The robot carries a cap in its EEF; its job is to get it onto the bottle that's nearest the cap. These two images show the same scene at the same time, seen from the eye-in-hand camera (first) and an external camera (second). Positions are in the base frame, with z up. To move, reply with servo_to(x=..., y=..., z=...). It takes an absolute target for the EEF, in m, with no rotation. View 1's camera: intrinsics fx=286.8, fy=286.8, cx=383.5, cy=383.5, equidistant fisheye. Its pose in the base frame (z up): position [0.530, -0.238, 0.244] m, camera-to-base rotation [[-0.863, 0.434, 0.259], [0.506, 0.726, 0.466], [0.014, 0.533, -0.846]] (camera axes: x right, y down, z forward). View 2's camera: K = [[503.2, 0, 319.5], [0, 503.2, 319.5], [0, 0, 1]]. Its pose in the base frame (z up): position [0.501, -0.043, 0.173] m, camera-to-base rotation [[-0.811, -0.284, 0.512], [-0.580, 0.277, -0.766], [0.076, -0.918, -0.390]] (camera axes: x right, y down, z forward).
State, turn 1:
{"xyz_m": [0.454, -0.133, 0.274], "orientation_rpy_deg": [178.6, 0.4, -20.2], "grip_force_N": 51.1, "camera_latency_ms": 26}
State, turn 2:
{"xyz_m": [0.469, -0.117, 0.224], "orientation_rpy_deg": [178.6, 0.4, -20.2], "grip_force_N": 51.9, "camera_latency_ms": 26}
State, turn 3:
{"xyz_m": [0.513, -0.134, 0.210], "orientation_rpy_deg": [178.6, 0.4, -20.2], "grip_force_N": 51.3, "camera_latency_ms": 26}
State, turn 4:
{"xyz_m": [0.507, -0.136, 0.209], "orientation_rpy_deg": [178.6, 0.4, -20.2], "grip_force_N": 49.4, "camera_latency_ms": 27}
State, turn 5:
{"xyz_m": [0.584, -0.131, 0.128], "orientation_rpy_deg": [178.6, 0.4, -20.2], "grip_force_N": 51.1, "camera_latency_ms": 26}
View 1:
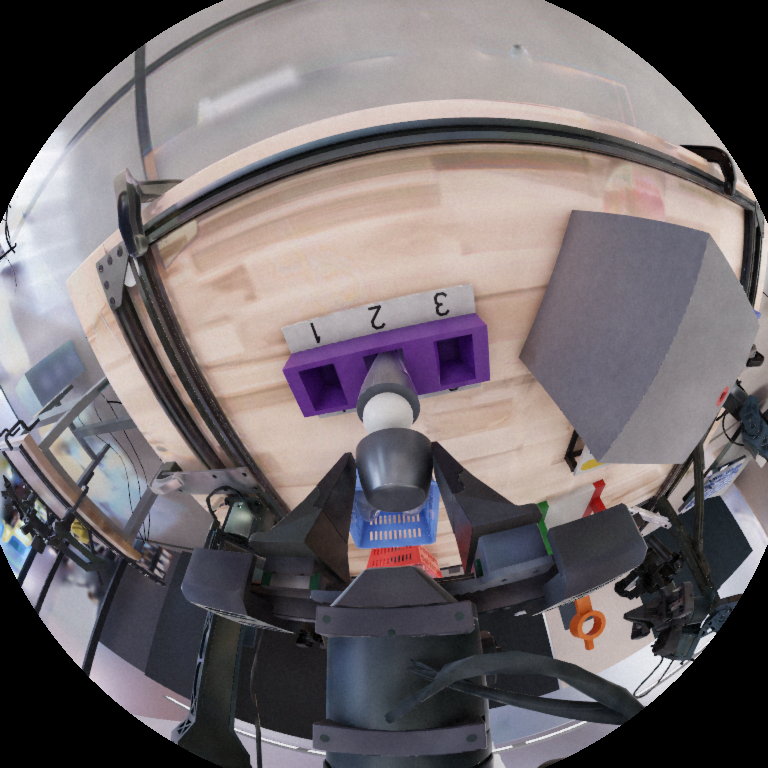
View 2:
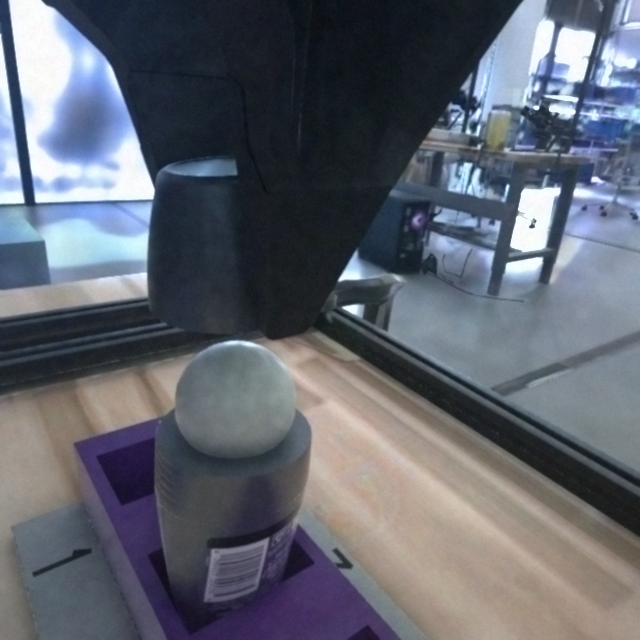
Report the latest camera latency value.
26 ms
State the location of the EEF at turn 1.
[0.454, -0.133, 0.274]
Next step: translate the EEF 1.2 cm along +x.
servo_to(x=0.596, y=-0.131, z=0.128)
